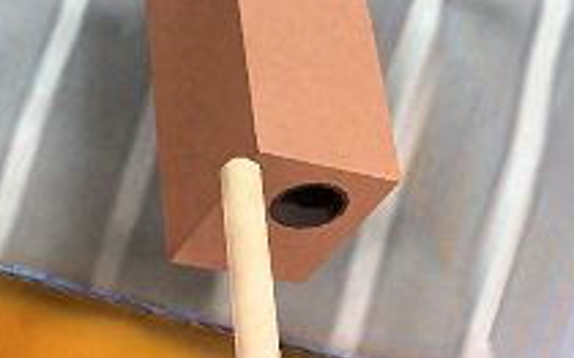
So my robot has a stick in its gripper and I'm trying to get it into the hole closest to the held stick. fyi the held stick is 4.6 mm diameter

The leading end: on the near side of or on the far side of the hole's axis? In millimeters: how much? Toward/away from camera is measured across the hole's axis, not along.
15 mm to the near side
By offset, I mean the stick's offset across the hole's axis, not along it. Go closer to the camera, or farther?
Farther.
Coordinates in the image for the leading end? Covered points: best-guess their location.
(239, 164)
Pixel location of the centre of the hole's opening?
(309, 206)
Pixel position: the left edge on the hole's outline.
(274, 210)
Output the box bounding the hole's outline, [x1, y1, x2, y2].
[274, 186, 343, 225]
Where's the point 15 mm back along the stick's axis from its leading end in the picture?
(250, 274)
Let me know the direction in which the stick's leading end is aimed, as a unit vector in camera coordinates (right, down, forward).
[-0.11, -0.83, 0.55]
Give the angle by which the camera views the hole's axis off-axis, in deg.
57
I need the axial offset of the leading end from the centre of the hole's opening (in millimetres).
3
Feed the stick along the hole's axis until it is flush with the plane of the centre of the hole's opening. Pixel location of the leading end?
(237, 143)
